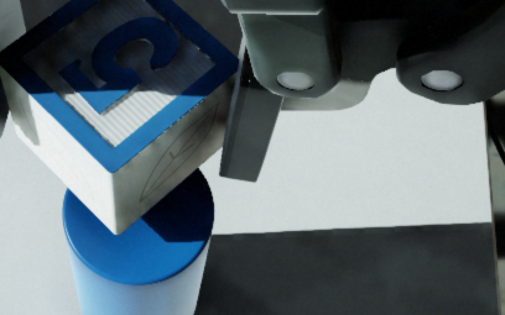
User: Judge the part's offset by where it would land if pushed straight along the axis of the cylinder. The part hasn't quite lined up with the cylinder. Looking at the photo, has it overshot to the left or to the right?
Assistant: It has overshot to the left.
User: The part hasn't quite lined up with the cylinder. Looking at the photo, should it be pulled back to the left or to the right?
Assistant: It should be pulled back to the right.
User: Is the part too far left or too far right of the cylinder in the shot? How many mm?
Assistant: Left, 3.1 mm
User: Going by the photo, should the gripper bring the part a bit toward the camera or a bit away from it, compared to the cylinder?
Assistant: A bit toward the camera, 12.9 mm.
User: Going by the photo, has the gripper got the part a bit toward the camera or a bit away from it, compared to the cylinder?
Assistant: A bit away from the camera, 12.9 mm.
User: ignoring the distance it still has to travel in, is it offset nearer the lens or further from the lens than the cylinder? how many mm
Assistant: further from the lens, 12.9 mm
